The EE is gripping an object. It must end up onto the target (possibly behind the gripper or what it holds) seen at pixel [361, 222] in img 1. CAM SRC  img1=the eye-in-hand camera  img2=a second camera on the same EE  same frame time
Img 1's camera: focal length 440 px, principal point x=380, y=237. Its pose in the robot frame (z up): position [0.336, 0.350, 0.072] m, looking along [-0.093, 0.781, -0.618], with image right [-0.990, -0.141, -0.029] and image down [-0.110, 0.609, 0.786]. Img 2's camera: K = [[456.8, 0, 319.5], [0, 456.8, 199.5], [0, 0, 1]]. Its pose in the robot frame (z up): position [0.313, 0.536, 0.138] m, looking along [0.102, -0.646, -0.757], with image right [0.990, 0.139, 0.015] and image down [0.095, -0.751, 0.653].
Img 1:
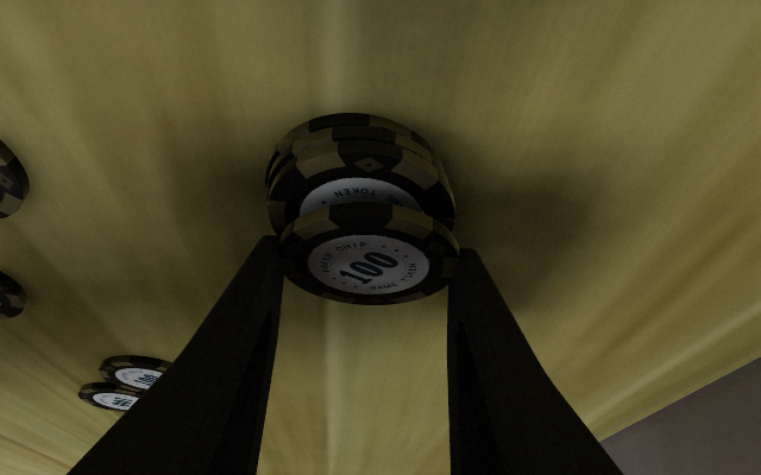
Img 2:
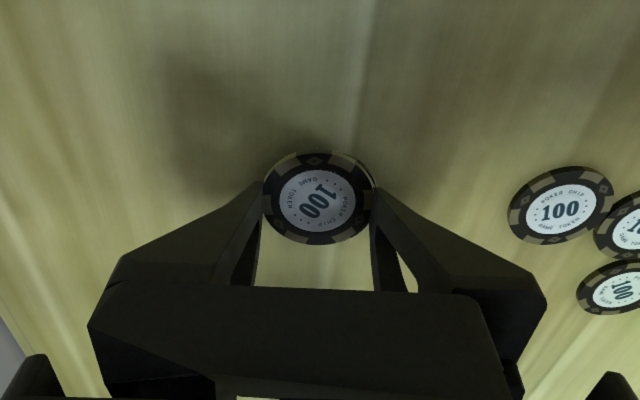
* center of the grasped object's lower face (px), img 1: x=369, y=255
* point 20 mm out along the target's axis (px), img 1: x=355, y=304
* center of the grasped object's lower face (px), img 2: x=317, y=197
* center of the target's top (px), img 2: x=321, y=208
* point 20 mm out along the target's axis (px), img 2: x=322, y=247
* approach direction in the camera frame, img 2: [-0.01, -0.65, 0.76]
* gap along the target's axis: 3 mm
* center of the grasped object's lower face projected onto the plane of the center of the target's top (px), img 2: x=317, y=192
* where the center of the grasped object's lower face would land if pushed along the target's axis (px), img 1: x=369, y=245
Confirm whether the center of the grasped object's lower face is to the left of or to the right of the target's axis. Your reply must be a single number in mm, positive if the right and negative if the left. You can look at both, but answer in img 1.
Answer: 2
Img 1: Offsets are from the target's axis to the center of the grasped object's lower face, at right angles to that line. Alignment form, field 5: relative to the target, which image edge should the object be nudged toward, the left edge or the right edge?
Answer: Left edge
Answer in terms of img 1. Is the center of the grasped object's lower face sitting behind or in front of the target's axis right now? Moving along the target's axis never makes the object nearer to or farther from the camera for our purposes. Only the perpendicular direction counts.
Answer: behind
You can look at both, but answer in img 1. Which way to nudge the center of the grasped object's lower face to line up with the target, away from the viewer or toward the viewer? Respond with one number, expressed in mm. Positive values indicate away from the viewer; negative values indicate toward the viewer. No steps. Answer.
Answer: -8
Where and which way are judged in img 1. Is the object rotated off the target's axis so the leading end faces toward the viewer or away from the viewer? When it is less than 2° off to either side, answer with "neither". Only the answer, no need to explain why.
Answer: toward
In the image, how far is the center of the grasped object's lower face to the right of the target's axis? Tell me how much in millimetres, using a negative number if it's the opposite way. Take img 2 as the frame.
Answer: -1
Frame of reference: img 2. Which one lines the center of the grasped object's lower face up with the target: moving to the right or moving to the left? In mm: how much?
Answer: 1 mm right
